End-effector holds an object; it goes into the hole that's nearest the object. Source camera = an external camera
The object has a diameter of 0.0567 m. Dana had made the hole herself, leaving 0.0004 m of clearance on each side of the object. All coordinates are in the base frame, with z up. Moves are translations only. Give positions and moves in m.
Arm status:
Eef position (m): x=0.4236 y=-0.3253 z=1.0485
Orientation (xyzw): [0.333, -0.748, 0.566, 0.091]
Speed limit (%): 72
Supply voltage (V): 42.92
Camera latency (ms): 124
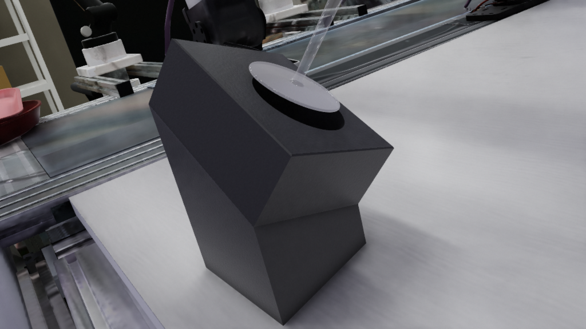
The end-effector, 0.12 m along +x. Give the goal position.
x=0.5436 y=-0.3253 z=1.0485
